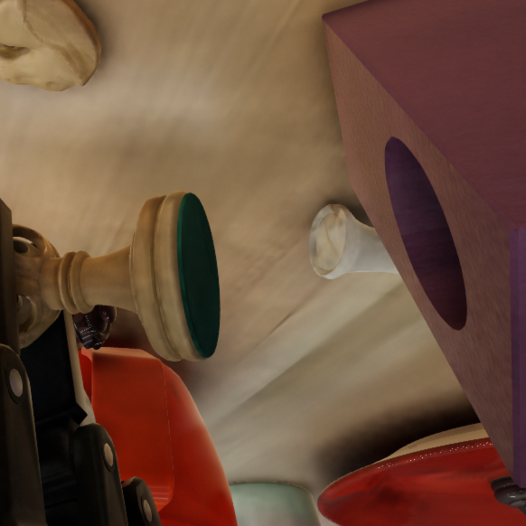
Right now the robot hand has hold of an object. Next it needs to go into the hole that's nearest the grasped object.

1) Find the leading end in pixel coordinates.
[203, 272]

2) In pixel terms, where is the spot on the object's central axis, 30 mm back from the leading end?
[62, 281]

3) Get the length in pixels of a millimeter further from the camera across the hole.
1.4

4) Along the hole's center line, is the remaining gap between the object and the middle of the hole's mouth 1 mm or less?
no

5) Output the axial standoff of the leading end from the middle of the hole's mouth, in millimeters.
38.4 mm

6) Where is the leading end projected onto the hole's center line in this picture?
[207, 268]

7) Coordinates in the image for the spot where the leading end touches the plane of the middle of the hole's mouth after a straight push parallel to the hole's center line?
[434, 230]

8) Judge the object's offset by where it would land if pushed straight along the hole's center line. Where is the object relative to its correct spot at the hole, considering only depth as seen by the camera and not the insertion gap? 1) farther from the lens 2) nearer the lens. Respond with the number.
2

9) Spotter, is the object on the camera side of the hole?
Yes

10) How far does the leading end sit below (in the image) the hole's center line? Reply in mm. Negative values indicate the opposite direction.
0.5

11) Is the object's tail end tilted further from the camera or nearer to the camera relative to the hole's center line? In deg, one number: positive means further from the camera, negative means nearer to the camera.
6.5

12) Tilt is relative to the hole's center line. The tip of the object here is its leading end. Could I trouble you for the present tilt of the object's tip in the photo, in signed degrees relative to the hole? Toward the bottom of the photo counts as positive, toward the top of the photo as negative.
+6.2°

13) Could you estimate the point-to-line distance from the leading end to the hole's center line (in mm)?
8.1 mm
